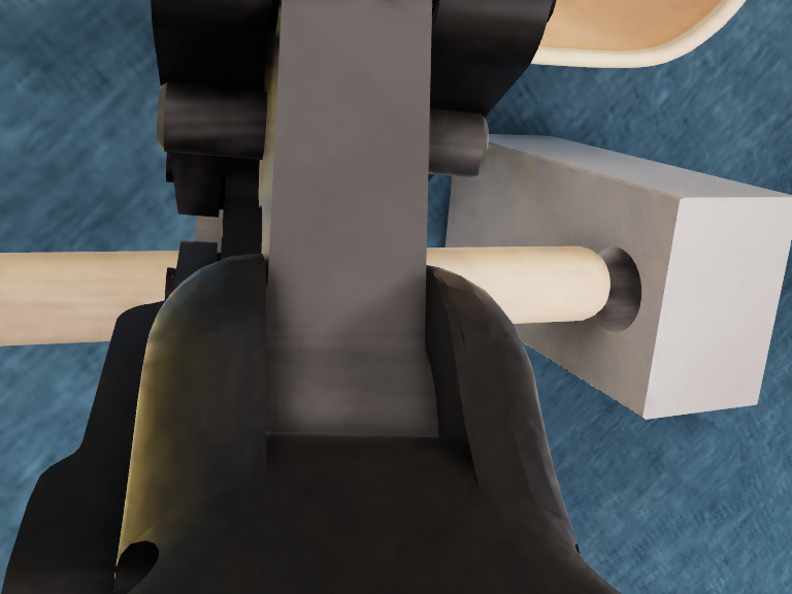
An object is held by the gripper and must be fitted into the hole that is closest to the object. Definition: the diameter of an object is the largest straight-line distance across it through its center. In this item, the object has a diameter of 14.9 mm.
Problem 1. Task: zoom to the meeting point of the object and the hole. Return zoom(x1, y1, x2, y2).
zoom(480, 170, 710, 400)
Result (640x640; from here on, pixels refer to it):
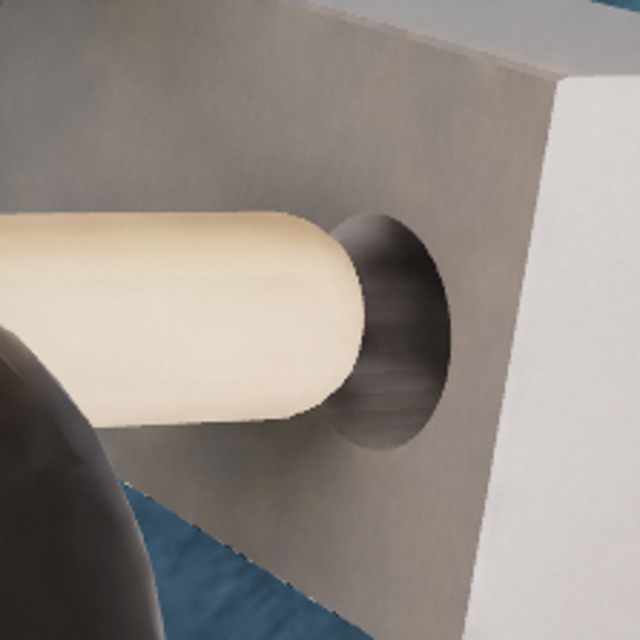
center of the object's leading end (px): [330, 313]
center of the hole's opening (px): [372, 332]
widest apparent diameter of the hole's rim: 237 px
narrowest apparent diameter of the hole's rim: 150 px
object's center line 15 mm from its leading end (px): [154, 318]
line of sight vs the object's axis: 54°
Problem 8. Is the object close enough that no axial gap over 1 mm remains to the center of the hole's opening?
no
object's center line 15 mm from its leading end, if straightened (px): [158, 322]
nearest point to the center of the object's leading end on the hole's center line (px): [335, 334]
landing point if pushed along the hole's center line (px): [367, 311]
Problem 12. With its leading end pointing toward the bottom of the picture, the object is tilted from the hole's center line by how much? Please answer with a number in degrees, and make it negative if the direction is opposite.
1
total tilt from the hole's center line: 2°
